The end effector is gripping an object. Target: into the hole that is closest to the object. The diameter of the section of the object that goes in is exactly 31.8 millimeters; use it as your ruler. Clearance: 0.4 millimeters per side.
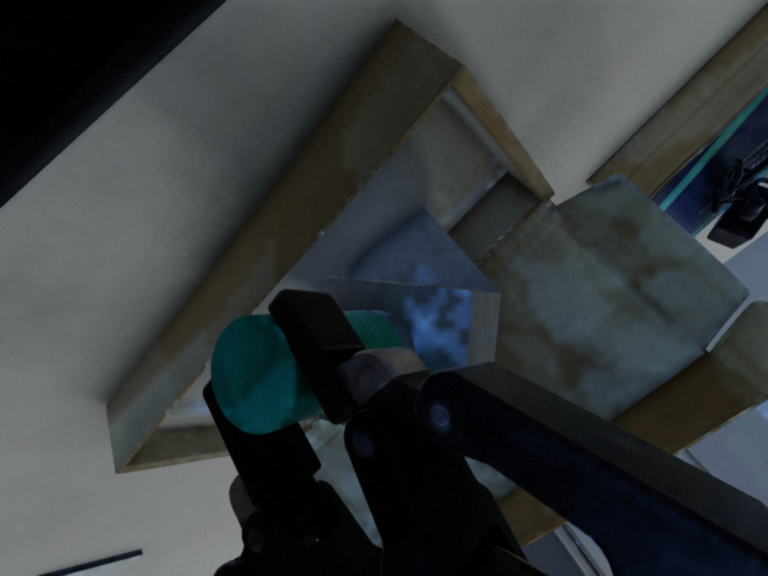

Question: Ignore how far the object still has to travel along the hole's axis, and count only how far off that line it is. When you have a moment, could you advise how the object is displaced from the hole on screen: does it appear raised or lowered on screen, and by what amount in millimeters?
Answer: Raised, 0.7 mm

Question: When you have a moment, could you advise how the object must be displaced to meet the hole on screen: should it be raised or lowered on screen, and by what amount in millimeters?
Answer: Lowered, 0.7 mm

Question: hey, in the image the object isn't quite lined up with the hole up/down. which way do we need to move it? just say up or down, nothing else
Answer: down

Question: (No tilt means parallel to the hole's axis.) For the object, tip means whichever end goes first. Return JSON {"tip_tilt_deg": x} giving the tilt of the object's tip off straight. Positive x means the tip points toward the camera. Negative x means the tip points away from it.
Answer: {"tip_tilt_deg": 3}

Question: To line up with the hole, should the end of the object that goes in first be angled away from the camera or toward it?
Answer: away
